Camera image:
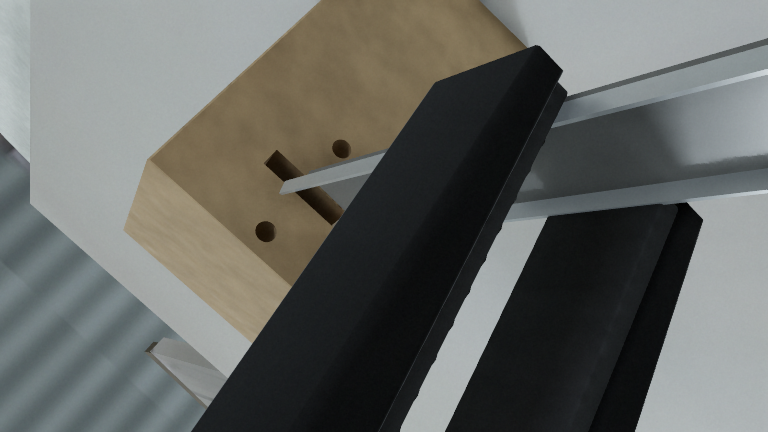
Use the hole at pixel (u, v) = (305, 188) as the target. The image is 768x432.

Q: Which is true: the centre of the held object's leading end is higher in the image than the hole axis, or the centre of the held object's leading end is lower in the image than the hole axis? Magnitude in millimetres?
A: 6.0 mm lower
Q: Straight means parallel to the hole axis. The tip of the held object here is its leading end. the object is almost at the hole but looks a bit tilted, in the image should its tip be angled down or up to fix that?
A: its tip should be angled down.
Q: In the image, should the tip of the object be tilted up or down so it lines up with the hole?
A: down
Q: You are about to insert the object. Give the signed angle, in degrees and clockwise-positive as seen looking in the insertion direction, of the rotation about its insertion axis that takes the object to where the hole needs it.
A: +17°
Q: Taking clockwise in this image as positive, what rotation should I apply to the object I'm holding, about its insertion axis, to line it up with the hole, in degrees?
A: +17°
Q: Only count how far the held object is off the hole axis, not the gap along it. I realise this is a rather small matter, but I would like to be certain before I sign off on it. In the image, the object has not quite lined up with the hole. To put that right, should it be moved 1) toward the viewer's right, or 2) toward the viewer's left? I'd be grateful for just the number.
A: 2
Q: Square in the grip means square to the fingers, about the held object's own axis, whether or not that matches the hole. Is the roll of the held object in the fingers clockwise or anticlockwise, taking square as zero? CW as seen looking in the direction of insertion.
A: anticlockwise
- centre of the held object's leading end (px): (321, 209)
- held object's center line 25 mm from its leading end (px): (386, 196)
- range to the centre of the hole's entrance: 16.4 cm
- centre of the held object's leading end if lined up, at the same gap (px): (312, 180)
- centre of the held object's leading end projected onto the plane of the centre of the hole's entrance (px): (313, 216)
